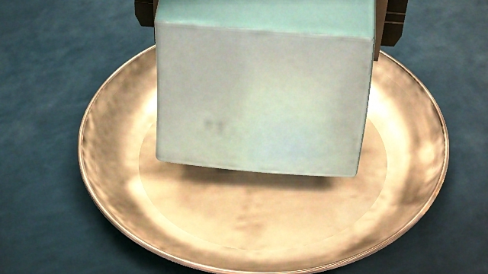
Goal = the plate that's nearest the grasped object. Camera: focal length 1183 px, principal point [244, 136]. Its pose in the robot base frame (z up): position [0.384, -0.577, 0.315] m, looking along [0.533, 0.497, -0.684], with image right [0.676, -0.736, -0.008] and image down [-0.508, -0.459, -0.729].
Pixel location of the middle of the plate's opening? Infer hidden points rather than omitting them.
[262, 133]
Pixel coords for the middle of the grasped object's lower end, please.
[260, 106]
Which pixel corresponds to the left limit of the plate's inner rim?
[82, 132]
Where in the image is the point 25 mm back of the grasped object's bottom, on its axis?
[262, 56]
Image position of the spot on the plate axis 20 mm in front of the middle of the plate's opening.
[263, 92]
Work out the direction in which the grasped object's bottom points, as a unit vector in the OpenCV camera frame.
[-0.03, 0.69, 0.72]
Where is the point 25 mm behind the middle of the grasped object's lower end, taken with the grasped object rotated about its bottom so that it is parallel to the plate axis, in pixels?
[260, 54]
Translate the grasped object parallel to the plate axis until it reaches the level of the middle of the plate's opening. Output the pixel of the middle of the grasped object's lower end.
[260, 116]
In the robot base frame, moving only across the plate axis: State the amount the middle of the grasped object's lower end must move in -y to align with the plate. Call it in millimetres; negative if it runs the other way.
7
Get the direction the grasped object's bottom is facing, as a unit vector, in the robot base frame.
[0.01, 0.06, -1.00]
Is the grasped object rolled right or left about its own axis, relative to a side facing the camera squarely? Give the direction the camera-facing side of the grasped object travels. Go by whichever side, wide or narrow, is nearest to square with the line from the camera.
Left
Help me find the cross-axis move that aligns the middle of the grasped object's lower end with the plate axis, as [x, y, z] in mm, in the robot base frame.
[-6.5, -7.1, 0.0]
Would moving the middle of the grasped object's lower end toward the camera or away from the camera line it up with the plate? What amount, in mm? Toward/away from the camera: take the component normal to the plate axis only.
10 mm toward
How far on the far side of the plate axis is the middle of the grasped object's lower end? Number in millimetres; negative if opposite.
10
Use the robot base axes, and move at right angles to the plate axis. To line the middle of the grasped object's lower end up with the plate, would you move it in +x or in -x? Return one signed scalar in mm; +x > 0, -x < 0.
-6
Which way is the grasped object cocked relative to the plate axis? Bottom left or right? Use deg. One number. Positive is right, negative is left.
-2
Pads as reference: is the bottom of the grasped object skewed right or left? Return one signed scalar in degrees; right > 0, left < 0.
1
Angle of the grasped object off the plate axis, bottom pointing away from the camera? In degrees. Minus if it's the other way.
3
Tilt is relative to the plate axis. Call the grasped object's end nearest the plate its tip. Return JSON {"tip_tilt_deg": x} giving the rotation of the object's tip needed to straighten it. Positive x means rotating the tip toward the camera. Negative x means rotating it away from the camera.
{"tip_tilt_deg": 3}
